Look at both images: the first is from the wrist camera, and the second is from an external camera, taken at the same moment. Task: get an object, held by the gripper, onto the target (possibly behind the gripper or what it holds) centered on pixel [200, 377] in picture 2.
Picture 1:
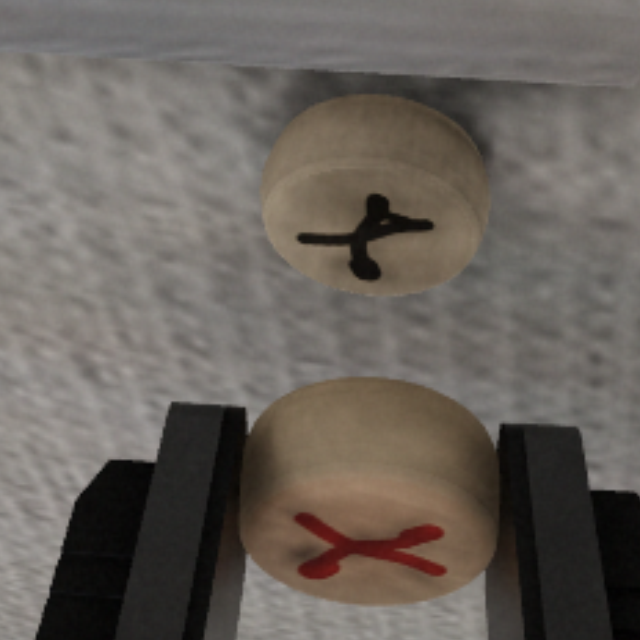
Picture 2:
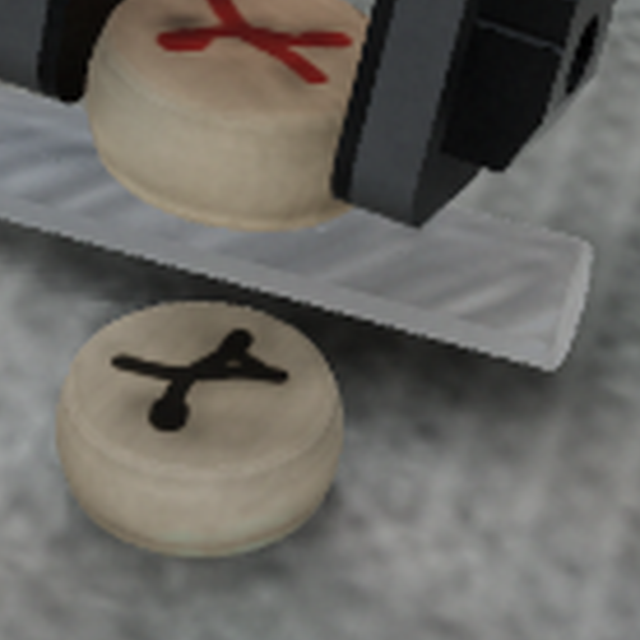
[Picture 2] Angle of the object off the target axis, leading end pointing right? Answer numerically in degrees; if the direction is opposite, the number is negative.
-5

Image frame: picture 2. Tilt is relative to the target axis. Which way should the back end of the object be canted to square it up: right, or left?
It should be canted left.

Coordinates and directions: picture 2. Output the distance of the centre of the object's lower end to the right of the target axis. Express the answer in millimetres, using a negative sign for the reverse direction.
2.4

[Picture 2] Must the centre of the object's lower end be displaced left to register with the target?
Yes

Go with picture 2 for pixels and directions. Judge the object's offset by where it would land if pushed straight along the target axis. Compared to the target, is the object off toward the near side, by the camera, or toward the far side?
Toward the near side, 1.3 mm.

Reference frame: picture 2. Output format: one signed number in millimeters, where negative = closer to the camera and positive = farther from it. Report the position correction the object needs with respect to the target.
1.3

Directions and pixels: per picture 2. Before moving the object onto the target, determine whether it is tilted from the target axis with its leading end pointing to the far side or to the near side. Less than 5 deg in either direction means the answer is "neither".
neither
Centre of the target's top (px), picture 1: (369, 238)
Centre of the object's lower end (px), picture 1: (371, 443)
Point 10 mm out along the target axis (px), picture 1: (358, 315)
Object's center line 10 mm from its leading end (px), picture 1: (367, 537)
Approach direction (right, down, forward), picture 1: [0.14, -0.74, 0.66]
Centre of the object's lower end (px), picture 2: (236, 157)
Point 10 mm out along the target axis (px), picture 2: (203, 286)
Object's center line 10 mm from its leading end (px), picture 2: (252, 50)
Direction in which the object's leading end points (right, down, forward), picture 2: [-0.13, 0.82, 0.56]
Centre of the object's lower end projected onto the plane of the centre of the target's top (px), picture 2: (228, 388)
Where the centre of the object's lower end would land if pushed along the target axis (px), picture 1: (394, 242)

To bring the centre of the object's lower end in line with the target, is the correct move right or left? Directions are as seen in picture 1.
Left

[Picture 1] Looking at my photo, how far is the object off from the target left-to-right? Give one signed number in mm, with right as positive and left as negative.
+2.8 mm
